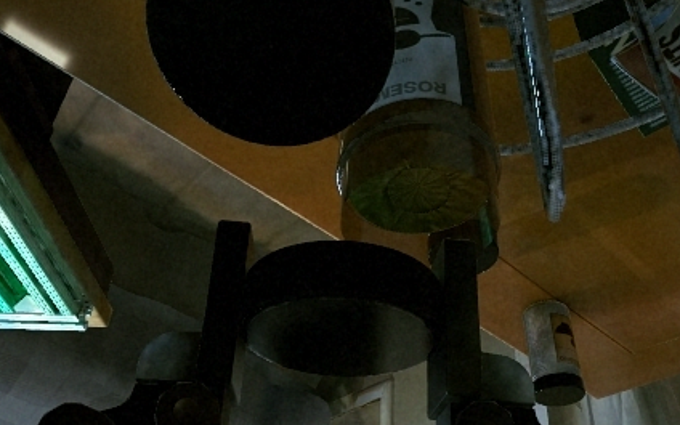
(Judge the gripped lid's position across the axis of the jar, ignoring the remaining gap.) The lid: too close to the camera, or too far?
Too close

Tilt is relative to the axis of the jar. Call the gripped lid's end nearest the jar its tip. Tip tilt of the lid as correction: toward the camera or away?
As correction, the tip should be tilted 6° away from the camera.

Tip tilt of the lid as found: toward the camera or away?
As found, the tip is tilted 6° toward the camera.

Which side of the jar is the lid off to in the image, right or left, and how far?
Left, 18.2 mm
